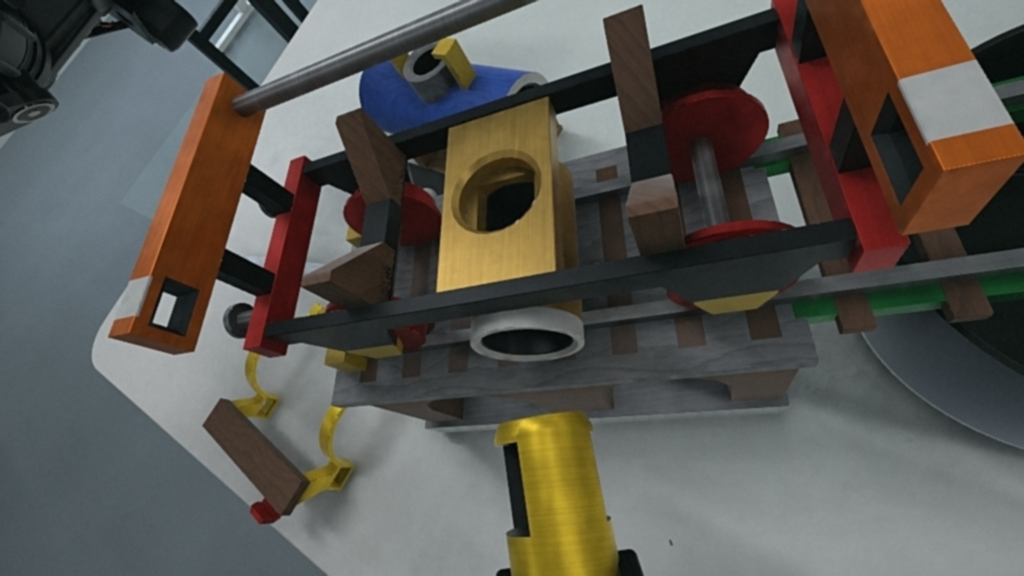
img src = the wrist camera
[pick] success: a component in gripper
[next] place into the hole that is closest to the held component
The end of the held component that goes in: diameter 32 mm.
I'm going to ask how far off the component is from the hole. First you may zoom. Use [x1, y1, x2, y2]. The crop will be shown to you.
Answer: [330, 146, 760, 576]
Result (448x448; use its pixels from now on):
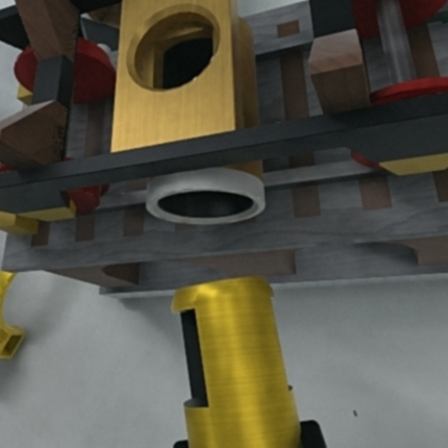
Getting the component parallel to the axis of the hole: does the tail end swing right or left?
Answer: left
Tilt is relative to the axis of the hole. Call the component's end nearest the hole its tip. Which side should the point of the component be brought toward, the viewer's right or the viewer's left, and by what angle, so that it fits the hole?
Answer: The viewer's right, 8°
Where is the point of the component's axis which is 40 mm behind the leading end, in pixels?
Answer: [243, 427]
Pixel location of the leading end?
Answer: [219, 283]
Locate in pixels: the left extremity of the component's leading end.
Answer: [173, 291]
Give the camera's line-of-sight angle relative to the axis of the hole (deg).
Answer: 73°
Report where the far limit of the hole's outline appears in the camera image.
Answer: [205, 220]
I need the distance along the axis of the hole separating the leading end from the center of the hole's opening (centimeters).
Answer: 2.66 cm
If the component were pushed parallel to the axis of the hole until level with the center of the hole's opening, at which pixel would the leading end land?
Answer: [217, 202]
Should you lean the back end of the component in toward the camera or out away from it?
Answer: toward
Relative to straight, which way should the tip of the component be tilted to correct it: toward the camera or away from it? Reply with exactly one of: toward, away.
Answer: away
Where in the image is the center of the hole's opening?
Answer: [205, 207]
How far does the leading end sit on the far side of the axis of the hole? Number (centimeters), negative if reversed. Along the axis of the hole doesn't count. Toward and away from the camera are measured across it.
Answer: -0.54
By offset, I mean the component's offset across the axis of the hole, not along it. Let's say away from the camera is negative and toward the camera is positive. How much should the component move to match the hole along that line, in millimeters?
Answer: -5.4 mm
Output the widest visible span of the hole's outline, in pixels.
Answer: 101 px
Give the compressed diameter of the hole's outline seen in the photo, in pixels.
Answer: 30 px
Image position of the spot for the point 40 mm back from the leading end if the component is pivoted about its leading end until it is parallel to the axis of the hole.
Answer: [224, 430]
